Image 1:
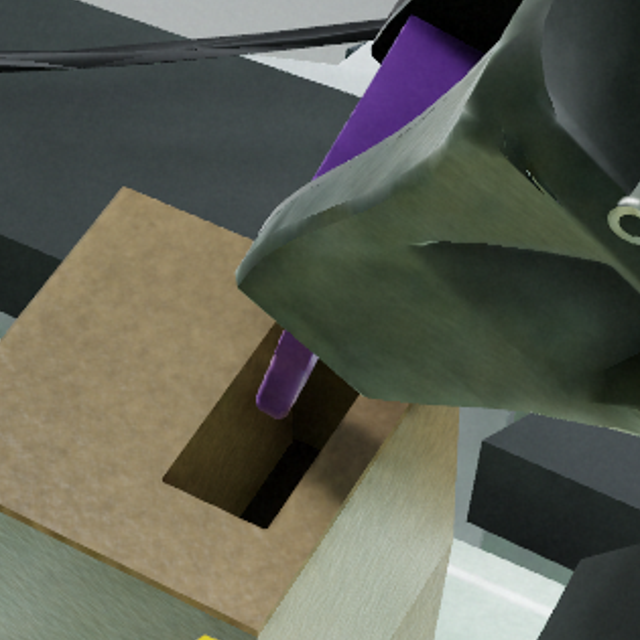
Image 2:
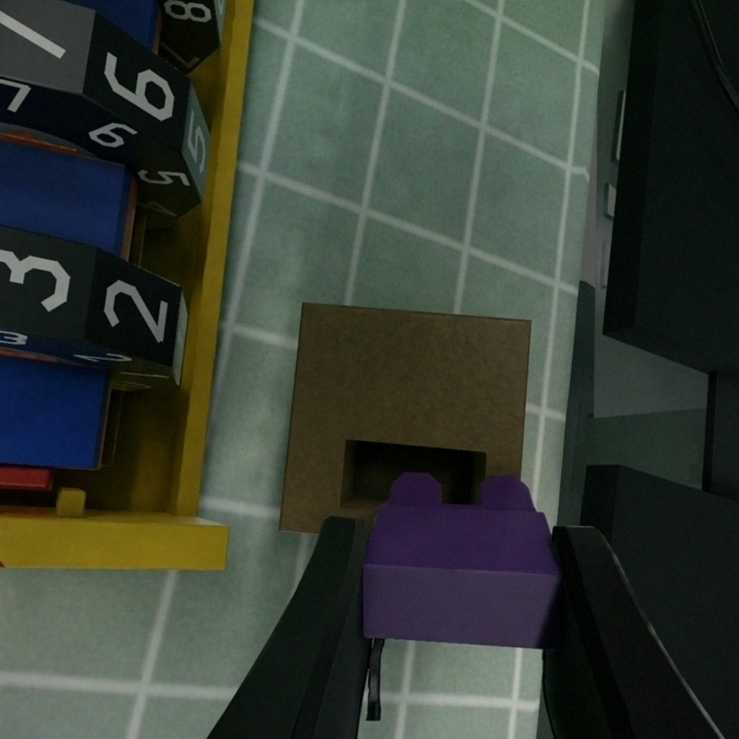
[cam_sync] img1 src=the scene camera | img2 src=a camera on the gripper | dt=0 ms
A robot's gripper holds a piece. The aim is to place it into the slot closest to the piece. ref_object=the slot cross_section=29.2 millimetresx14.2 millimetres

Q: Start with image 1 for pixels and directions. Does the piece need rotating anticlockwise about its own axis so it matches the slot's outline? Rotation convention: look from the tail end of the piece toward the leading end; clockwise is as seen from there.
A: No
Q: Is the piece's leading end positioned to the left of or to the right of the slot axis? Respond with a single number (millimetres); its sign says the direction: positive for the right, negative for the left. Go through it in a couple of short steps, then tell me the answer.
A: Leading end at [310, 340], slot at [277, 414]
Gap along the axis ≈ 3.3 mm
Pushed straight in, it lands at [311, 356]
Its miss has a component of 37.5 px to the right
Scale that way ≈ 8.48 px/mm
Offset = 37.5 / 8.48 = 4.4 mm
Final answer: 4.4
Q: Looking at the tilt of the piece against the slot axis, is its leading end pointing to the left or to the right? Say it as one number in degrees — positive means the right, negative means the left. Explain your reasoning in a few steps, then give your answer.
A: Leading end at [310, 340]
10 mm back along its center line: [328, 301]
If it were straight, that would be at [308, 287]
The difference has a component of 19.0 px to the right
At about 8.78 px/mm, that's 19.0 / 8.78 = 2.2 mm
Its tail end leans asin(2.2 / 10) = 13° that way, so its leading end points to the left
Final answer: -13
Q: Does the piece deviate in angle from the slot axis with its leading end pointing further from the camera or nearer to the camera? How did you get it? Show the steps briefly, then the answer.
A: Leading end at [310, 340]
10 mm back along its center line: [328, 301]
If it were straight, that would be at [308, 287]
The difference has a component of 13.0 px nearer to the camera
At about 6.86 px/mm, that's 13.0 / 6.86 = 1.9 mm
Its tail end leans asin(1.9 / 10) = 11° that way, so its leading end points further from the camera
Final answer: Further
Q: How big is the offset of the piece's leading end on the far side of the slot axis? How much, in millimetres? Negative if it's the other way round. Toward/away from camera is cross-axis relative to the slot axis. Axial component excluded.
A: 8.2
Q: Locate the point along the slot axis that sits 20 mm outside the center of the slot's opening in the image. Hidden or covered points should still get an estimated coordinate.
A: [270, 308]
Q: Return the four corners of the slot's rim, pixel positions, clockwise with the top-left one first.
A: [287, 305], [390, 349], [266, 530], [160, 480]
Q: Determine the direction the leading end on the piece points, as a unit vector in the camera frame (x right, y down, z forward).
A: [-0.16, 0.39, 0.91]
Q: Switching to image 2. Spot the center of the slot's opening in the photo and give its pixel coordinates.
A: [412, 480]
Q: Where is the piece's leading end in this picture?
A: [459, 482]
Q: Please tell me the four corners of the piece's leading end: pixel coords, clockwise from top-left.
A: [399, 470], [520, 474], [520, 494], [399, 489]
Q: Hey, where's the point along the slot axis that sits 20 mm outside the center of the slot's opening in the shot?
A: [413, 487]
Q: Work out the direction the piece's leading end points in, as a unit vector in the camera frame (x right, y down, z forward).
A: [0.13, -0.18, 0.98]
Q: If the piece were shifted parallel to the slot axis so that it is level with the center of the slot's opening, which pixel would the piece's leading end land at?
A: [458, 481]
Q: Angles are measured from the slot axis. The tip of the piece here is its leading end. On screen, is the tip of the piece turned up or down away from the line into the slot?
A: up
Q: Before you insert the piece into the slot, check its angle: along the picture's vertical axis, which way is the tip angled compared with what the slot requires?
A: Up
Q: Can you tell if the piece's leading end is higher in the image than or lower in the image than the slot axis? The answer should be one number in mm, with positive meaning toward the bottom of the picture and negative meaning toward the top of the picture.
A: 0.2
